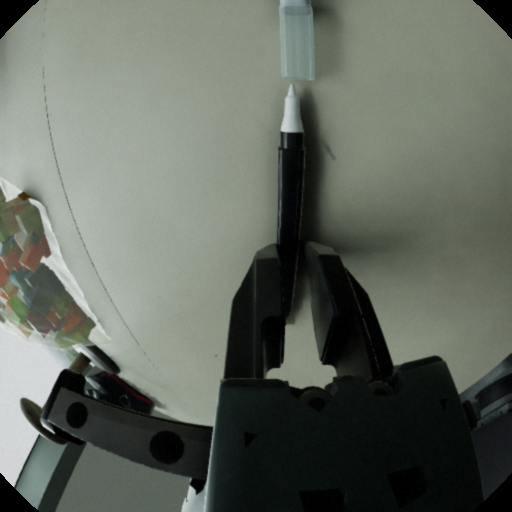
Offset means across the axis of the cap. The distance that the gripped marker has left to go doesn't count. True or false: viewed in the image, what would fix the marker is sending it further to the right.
True
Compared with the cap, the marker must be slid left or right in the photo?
Right
